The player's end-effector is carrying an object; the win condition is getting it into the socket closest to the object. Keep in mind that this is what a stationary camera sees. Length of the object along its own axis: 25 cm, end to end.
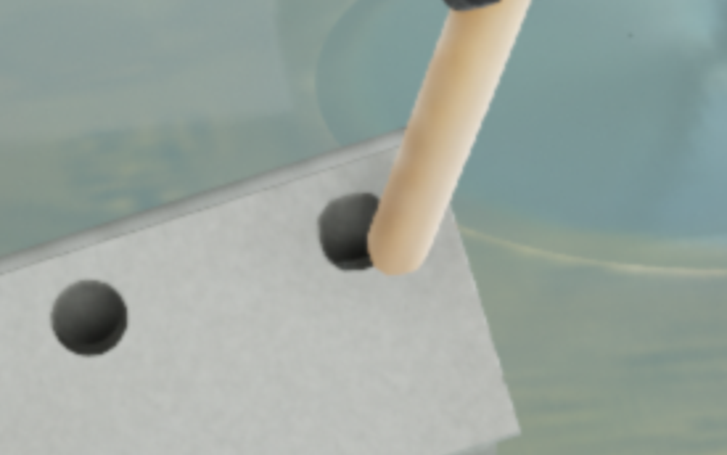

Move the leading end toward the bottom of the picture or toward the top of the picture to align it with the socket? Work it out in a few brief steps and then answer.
Leading end at (396, 248), socket at (356, 232)
Gap along the axis ≈ 16.5 mm
Pushed straight in, it lands at (382, 237)
Its miss has a component of 6.0 px toward the bottom of the picture
Scale that way ≈ 7.95 px/mm
Offset = 6.0 / 7.95 = 0.8 mm
Final answer: Up

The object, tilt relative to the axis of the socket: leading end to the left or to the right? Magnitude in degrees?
Right, 1°

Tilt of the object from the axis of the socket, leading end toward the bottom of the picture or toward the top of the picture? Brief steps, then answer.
Leading end at (396, 248)
50 mm back along its center line: (433, 150)
If it were straight, that would be at (443, 282)
The difference has a component of 131.4 px toward the top of the picture
At about 9.04 px/mm, that's 131.4 / 9.04 = 14.5 mm
Its back end leans asin(14.5 / 50) = 17° that way, so its leading end points toward the bottom of the picture
Final answer: Down

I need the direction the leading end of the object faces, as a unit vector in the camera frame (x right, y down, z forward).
[-0.07, 0.17, 0.98]

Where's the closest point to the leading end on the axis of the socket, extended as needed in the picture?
(369, 242)
